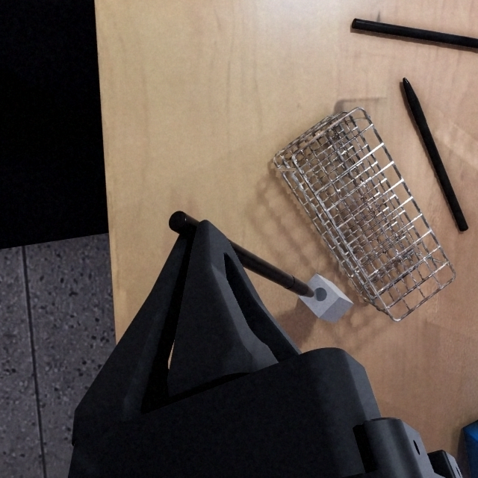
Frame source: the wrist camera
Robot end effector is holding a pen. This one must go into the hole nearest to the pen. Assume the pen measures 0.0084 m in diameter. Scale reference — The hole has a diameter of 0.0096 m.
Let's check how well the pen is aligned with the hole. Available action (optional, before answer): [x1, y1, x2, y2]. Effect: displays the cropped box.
[280, 240, 380, 340]
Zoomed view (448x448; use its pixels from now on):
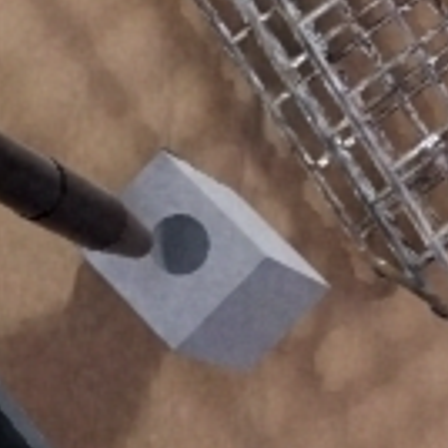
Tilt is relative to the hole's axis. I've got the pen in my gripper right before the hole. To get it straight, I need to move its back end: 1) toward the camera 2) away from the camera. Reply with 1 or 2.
1
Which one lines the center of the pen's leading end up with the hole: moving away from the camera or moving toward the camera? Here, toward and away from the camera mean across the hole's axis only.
Away
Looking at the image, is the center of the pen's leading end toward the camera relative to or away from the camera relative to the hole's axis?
Toward
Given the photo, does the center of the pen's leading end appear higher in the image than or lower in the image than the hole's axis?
Lower
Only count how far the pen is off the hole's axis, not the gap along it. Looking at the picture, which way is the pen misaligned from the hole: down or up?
Down
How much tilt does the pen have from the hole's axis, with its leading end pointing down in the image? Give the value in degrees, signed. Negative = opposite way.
2
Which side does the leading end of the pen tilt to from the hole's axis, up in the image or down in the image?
Down
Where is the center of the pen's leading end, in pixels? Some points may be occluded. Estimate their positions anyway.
[147, 247]
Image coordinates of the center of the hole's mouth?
[179, 244]
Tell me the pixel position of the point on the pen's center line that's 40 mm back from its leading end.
[39, 187]
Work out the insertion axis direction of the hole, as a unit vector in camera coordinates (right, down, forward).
[0.45, 0.24, 0.86]
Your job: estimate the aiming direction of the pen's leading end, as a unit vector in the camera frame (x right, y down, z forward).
[0.48, 0.29, 0.83]
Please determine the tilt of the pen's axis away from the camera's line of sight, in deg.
22 deg
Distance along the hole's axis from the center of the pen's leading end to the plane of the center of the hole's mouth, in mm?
27.5 mm
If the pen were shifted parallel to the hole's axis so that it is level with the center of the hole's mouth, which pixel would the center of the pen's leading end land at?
[202, 270]
